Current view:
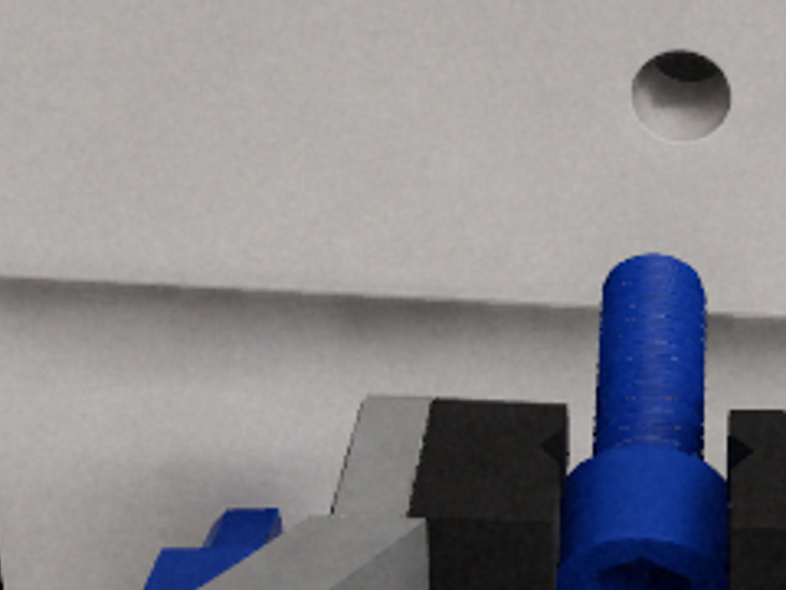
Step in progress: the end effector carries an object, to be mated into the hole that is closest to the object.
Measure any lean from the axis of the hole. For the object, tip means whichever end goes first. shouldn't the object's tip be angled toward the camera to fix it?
no
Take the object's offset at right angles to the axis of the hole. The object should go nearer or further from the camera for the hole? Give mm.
Nearer, 1.7 mm.
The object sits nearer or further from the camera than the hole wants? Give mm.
Further, 1.7 mm.
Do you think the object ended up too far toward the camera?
No
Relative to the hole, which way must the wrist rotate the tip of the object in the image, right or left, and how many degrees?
Right, 5 degrees
